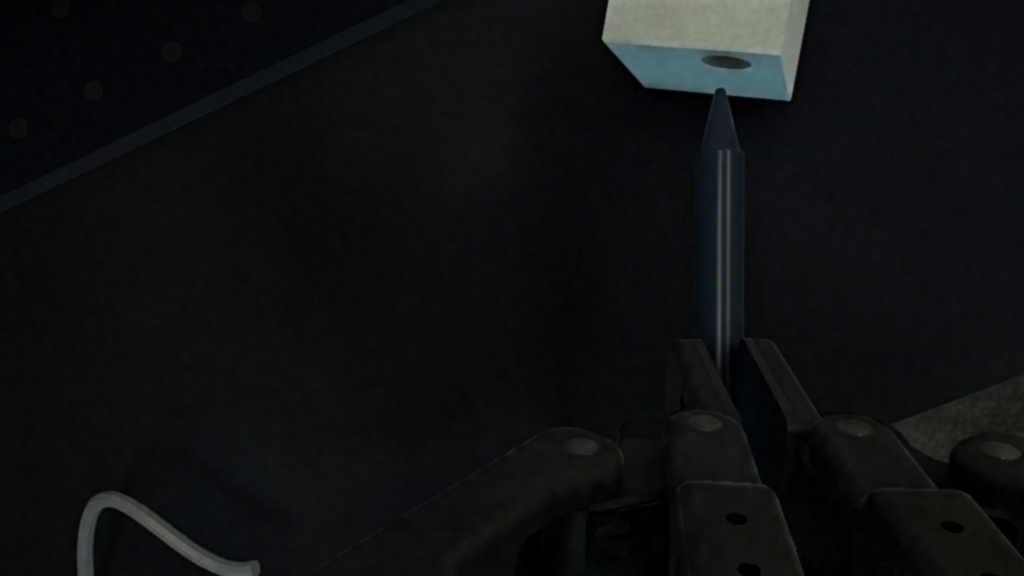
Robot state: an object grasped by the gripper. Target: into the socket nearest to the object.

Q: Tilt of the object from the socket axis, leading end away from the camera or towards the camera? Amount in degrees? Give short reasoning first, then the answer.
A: If it were straight, the object would be seen about 78° from end-on
It's seen about 70° from end-on
Its rear end leans 78 - 70 = 8° towards the camera, so its leading end points away from the camera
Answer: Away, 8°
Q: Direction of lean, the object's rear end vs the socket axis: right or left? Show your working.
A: Leading end at (720, 88)
50 mm back along its center line: (718, 323)
If it were straight, that would be at (678, 320)
The difference has a component of 39.4 px right
At about 4.87 px/mm, that's 39.4 / 4.87 = 8.1 mm
Its rear end leans asin(8.1 / 50) = 9° that way, so its leading end points left
Answer: Right
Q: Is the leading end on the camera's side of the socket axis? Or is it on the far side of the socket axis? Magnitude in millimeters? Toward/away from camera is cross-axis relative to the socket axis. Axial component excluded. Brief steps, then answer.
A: Leading end at (720, 88), socket at (725, 62)
Gap along the axis ≈ 7.2 mm
Pushed straight in, it lands at (726, 55)
Its miss has a component of 7.3 px towards the camera
Scale that way ≈ 1.17 px/mm
Offset = 7.3 / 1.17 = 6.2 mm
Answer: Camera's side, 6.2 mm
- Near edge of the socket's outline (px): (727, 56)
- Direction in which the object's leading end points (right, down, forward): [0.04, -0.99, 0.12]
